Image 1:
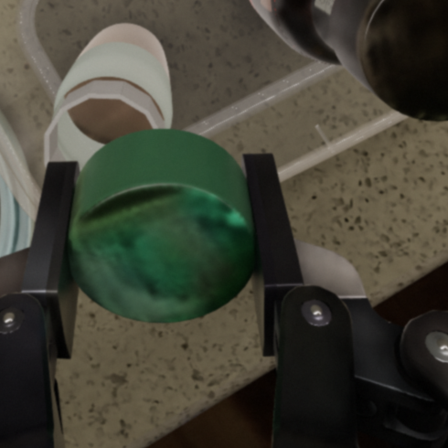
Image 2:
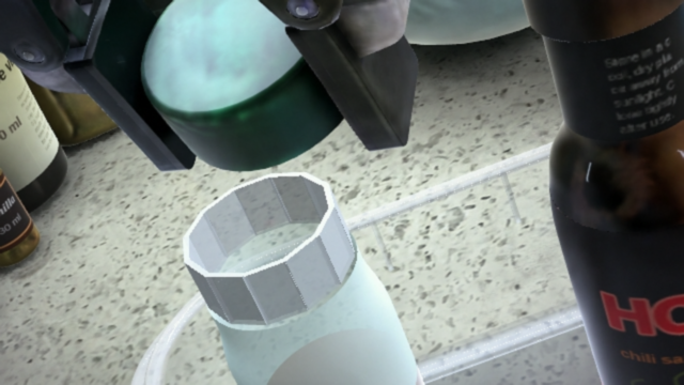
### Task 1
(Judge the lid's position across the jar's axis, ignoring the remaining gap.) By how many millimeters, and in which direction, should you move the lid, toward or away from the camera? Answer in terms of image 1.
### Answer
4.5 mm away from the camera
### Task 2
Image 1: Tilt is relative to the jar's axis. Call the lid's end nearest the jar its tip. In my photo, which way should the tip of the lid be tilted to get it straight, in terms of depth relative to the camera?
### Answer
Away from the camera
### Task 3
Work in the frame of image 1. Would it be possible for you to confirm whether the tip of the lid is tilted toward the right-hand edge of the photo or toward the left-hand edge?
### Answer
It is tilted toward the left-hand edge.
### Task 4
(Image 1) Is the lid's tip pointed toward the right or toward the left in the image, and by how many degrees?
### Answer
Toward the left, 3°
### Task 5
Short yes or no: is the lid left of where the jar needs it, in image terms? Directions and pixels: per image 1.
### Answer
No
